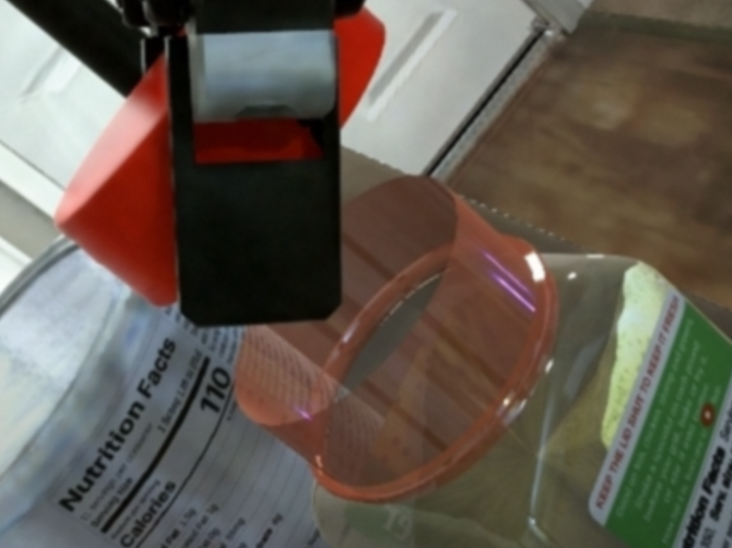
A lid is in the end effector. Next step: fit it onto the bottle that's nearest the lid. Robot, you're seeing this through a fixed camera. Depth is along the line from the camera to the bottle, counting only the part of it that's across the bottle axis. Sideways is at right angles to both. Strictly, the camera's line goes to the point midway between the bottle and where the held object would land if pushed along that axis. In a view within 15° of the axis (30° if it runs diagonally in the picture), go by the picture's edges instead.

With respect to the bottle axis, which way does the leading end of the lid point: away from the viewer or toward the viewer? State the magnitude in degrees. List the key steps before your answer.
If it were straight, the lid would be seen about 69° from end-on
It's seen about 78° from end-on
Its back end leans 78 - 69 = 9° away from the viewer, so its leading end points toward the viewer
So: Toward, 9°
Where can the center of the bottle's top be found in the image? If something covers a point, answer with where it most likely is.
x=416, y=359
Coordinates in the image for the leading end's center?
x=263, y=163
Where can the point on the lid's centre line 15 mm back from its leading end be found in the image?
x=187, y=102
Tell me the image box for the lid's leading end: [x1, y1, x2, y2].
[150, 22, 387, 307]
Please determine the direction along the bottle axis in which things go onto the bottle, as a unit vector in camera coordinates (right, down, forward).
[0.73, 0.57, 0.37]
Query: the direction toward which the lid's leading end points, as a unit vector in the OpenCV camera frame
[0.77, 0.59, 0.22]
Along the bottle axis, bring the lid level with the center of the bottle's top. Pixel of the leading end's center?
x=443, y=316
